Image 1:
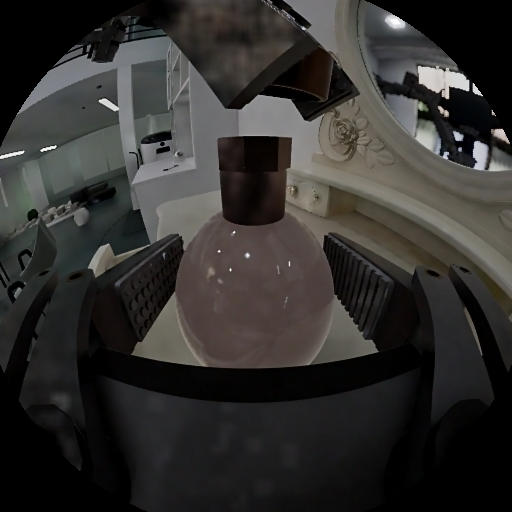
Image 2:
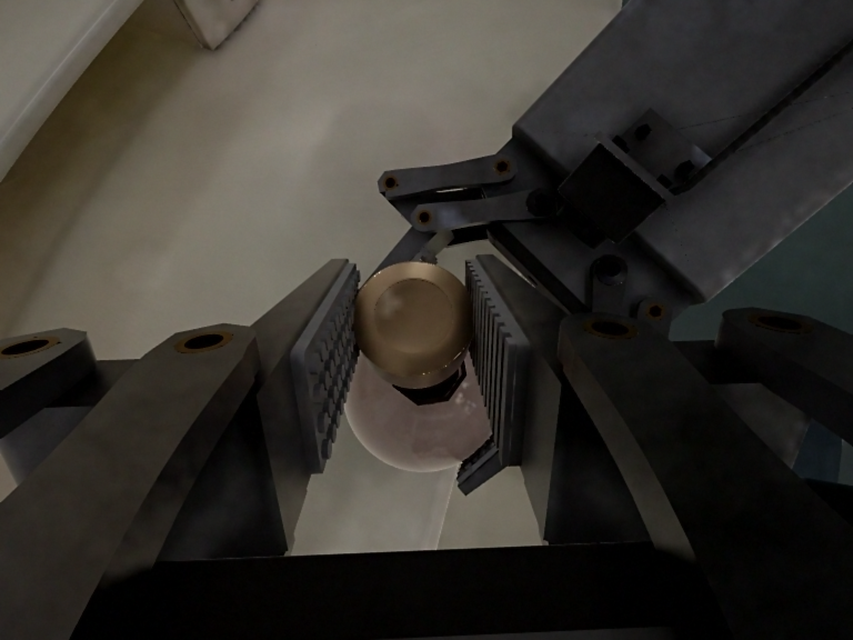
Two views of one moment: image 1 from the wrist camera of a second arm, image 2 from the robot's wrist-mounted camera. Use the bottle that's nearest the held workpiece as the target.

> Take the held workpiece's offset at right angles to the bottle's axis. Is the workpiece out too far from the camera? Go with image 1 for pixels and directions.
No
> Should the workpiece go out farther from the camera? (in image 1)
Yes
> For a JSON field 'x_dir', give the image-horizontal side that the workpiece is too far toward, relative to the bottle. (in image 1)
right
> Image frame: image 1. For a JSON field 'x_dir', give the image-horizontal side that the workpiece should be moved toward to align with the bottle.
left
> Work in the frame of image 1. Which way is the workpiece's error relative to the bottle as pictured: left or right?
Right
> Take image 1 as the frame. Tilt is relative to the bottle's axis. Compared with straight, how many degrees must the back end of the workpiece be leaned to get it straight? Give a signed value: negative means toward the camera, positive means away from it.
+5°
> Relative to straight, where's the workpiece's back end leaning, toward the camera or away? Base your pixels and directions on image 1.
It's leaning toward the camera.
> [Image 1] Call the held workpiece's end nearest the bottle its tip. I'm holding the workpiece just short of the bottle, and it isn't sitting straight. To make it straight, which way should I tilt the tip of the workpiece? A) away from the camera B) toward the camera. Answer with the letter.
B
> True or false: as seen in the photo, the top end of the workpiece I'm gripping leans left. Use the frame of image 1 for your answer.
False
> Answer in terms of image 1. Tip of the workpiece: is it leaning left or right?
Left.
